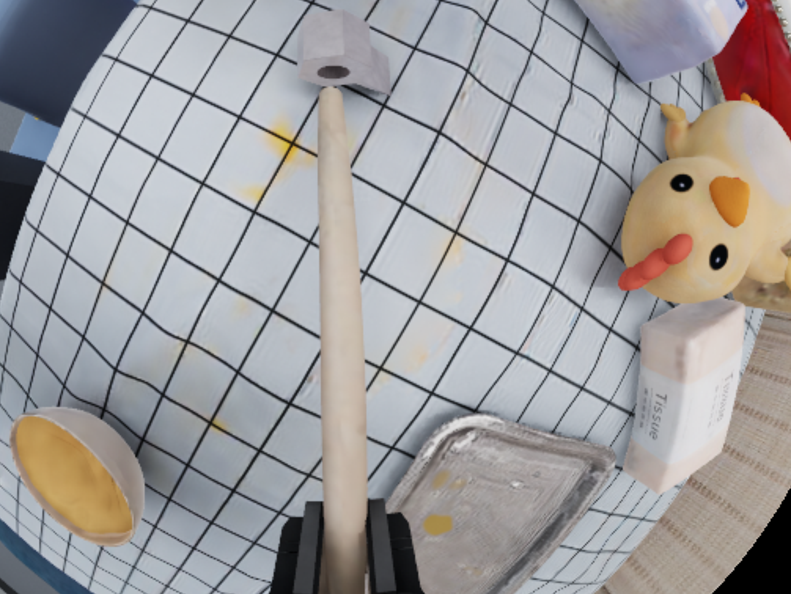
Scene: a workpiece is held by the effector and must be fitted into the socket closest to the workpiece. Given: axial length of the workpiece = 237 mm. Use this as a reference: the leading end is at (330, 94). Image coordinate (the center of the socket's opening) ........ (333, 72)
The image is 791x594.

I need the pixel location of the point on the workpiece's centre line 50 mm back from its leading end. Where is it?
(333, 170)
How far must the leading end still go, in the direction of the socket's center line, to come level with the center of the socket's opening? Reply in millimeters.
14.5 mm
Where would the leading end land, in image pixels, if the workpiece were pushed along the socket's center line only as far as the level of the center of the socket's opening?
(330, 69)
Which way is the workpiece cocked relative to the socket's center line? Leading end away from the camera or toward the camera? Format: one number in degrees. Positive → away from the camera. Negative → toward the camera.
+28
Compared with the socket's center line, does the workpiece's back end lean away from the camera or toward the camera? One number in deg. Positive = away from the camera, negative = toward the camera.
-28
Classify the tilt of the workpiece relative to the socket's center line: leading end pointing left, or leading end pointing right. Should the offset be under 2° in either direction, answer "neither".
neither
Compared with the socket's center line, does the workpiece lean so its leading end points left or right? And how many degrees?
Left, 1°
